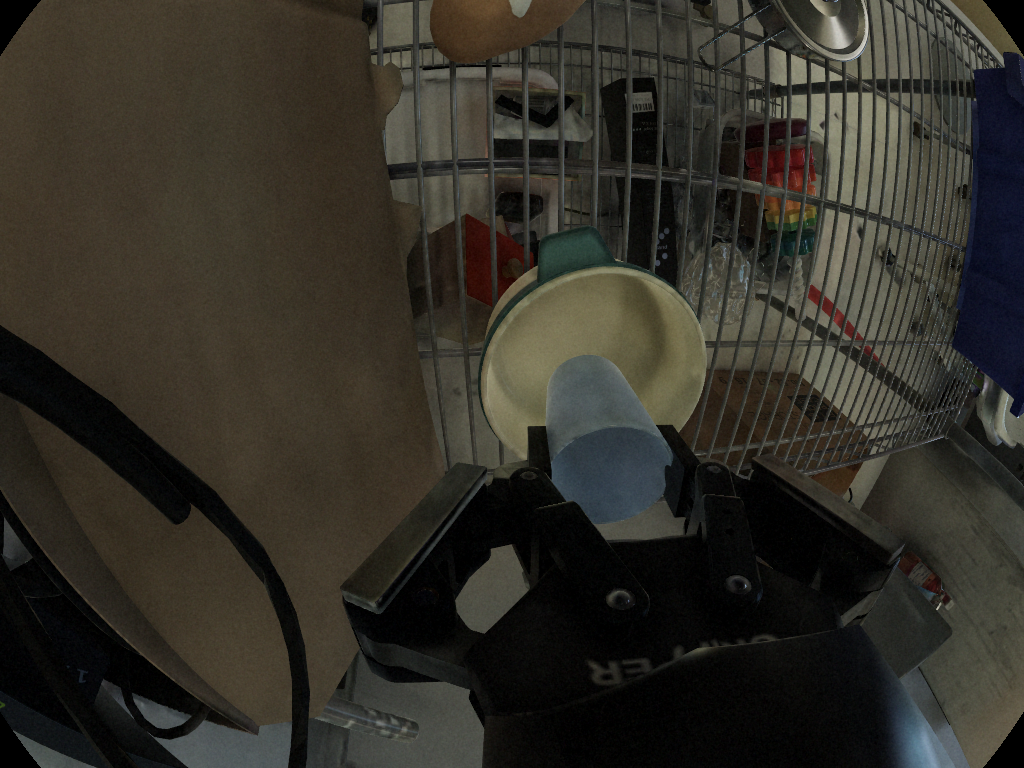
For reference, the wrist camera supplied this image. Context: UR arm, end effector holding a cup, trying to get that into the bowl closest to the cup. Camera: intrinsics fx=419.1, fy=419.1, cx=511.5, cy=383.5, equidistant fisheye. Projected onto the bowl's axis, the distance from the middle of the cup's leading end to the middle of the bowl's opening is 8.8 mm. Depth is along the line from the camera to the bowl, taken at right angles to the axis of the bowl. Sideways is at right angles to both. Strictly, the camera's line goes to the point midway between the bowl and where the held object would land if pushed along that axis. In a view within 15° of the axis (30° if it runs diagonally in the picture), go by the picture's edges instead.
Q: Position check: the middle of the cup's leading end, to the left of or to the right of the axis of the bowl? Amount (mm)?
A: 7.8 mm left
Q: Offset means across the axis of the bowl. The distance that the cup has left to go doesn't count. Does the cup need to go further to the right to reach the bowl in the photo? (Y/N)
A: Y
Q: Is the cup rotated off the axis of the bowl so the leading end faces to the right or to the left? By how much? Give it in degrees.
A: 5° right
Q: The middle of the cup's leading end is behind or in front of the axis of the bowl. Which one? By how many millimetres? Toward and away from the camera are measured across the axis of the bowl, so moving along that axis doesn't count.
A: 9.4 mm in front
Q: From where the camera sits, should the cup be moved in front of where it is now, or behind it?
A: behind
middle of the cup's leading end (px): (585, 388)
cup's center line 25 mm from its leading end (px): (593, 416)
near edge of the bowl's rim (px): (551, 288)
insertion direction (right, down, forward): [-0.09, -0.48, 0.87]
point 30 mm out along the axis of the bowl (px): (618, 418)
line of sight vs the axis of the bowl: 34°
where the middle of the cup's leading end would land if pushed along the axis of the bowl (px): (581, 380)
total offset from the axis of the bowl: 12.2 mm
